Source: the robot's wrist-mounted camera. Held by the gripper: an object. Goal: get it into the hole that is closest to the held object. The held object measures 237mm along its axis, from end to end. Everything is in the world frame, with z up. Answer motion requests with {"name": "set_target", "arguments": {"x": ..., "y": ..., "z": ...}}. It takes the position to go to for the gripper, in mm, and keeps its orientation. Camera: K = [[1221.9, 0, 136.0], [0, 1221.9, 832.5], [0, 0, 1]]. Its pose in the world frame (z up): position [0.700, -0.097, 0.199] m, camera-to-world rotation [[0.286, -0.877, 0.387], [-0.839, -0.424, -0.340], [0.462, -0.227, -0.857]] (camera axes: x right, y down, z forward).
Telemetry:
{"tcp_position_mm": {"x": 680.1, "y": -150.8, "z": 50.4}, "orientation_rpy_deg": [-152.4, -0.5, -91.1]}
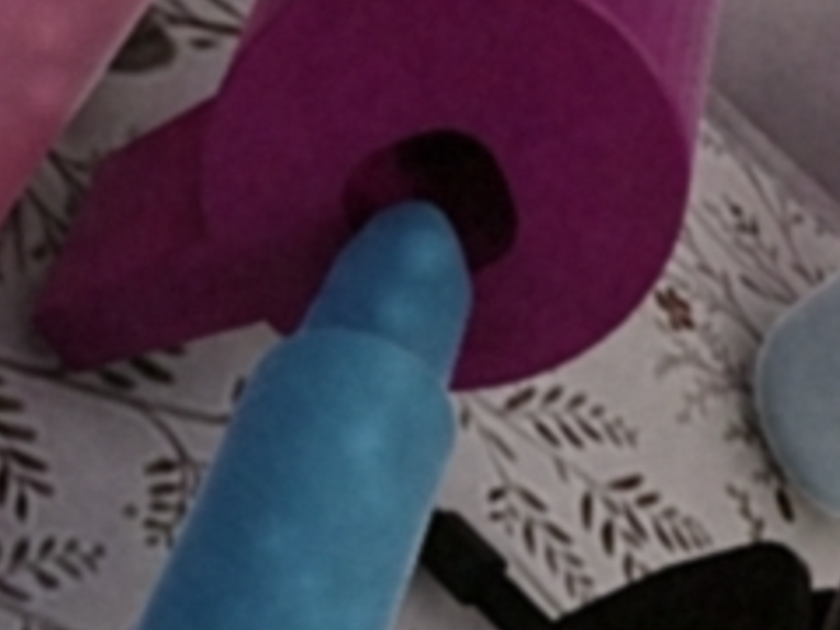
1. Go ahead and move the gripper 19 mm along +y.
{"name": "set_target", "arguments": {"x": 680.1, "y": -131.8, "z": 50.4}}
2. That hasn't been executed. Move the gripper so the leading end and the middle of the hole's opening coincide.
{"name": "set_target", "arguments": {"x": 684.6, "y": -149.7, "z": 53.0}}
